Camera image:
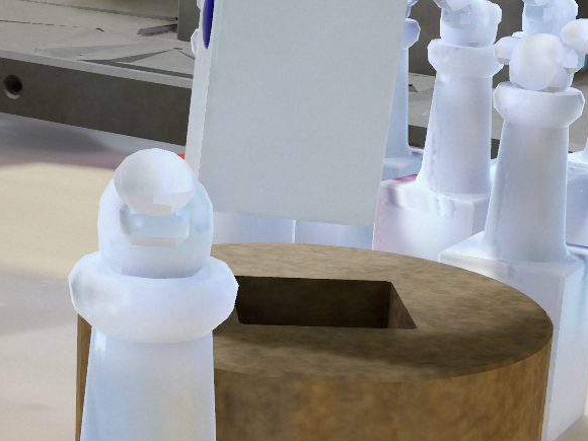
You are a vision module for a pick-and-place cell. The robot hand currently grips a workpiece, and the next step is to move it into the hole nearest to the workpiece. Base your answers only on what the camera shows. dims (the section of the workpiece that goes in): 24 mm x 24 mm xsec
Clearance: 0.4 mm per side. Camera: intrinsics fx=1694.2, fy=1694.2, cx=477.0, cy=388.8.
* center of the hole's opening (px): (319, 301)
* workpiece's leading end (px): (275, 197)
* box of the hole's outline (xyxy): [227, 275, 418, 329]
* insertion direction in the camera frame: [-0.09, 0.94, 0.32]
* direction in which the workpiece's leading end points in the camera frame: [-0.16, 0.93, 0.33]
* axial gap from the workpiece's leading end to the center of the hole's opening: 15.8 mm
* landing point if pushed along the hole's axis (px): (269, 306)
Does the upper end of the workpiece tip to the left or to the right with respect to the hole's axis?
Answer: right
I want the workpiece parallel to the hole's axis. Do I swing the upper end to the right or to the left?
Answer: left
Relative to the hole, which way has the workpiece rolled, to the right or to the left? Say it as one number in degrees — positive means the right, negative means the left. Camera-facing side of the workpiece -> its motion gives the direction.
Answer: 1.4
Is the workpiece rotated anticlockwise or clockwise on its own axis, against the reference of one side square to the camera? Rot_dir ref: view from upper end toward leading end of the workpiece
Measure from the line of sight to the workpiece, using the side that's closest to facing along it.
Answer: anticlockwise
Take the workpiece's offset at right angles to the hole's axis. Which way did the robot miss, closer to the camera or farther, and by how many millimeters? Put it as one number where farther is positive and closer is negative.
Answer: -4.3 mm
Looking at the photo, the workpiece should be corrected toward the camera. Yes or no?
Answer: No
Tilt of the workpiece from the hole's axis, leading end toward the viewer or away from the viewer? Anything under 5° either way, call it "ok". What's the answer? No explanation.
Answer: ok
